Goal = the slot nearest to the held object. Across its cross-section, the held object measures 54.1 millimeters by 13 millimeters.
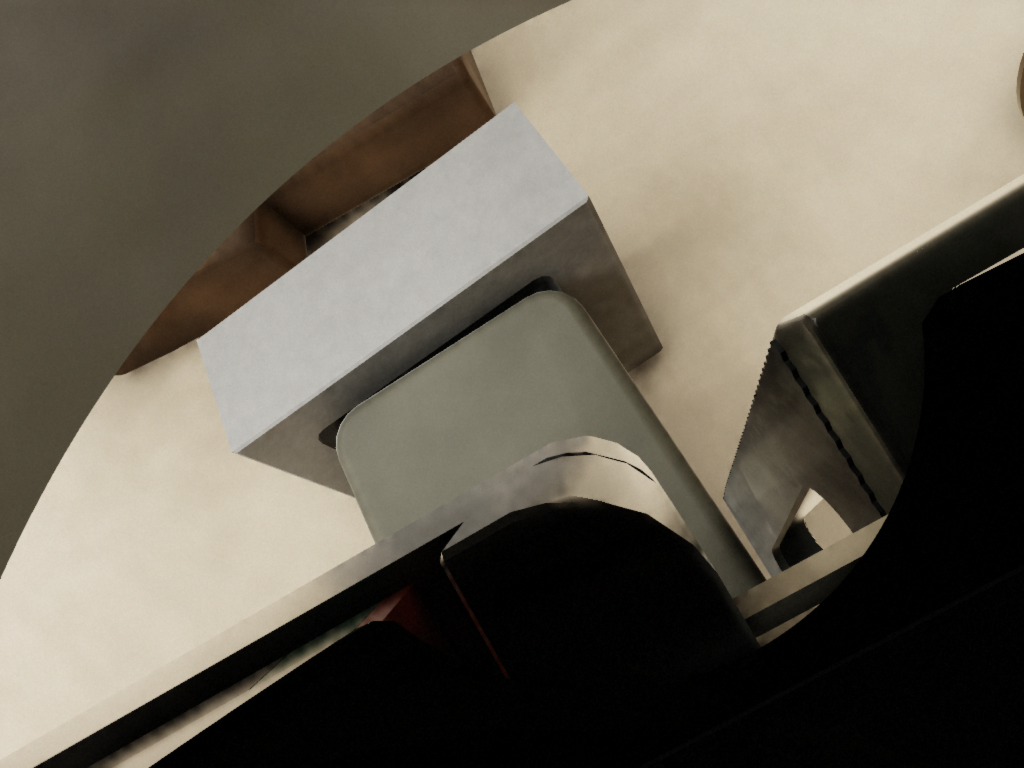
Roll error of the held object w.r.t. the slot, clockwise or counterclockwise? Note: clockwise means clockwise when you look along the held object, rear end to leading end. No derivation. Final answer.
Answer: clockwise
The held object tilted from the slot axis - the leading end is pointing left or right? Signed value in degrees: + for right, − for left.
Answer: -0.1
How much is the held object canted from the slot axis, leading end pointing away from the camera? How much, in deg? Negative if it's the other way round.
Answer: -5.4
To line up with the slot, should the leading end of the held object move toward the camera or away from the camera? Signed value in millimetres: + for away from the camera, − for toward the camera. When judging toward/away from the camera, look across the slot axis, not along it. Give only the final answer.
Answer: +7
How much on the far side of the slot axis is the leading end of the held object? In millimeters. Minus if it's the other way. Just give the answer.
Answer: -7
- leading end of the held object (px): (449, 359)
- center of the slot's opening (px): (445, 371)
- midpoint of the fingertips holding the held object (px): (590, 629)
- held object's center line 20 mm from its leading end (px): (495, 443)
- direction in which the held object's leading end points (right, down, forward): [-0.46, -0.79, 0.41]
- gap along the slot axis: 2 mm
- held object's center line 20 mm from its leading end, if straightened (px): (493, 440)
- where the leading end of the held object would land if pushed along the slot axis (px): (444, 350)
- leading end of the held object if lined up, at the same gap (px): (450, 380)
